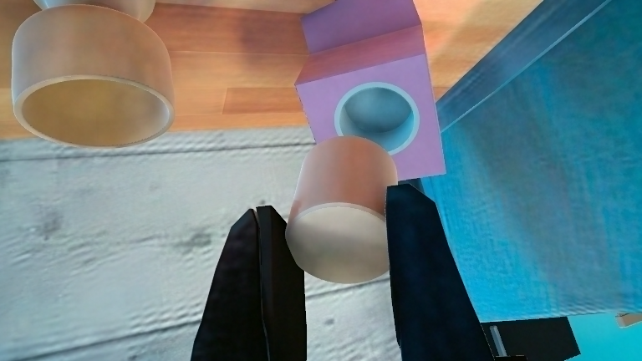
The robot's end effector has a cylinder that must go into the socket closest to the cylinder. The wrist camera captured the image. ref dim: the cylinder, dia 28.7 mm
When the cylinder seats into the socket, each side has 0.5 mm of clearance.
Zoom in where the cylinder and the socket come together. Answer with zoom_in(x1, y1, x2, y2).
zoom_in(160, 1, 520, 361)
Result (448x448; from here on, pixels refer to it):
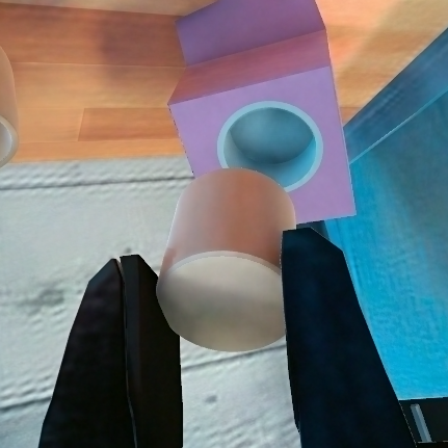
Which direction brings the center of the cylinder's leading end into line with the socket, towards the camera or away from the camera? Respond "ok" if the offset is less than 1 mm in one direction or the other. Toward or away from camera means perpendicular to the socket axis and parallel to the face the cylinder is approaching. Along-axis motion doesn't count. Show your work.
Leading end at x=234, y=218, socket at x=269, y=150
Gap along the axis ≈ 46.8 mm
Pushed straight in, it lands at x=250, y=131
Its miss has a component of 17.2 px towards the camera
Scale that way ≈ 2.83 px/mm
Offset = 17.2 / 2.83 = 6.1 mm
Answer: Away
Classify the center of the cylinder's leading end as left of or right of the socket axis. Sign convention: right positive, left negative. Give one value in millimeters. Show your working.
Leading end at x=234, y=218, socket at x=269, y=150
Gap along the axis ≈ 46.8 mm
Pushed straight in, it lands at x=250, y=131
Its miss has a component of 21.1 px left
Scale that way ≈ 3.15 px/mm
Offset = 21.1 / 3.15 = 6.7 mm
Answer: -6.7
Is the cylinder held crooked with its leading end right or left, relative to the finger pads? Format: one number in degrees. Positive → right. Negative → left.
+1
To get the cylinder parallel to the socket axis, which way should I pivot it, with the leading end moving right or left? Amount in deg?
Right, 3°
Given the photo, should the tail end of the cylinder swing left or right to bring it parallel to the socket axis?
Left
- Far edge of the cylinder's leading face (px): x=229, y=262
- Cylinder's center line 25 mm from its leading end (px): x=228, y=293
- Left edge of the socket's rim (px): x=223, y=144
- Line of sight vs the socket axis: 29°
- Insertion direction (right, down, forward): [0.16, -0.60, 0.78]
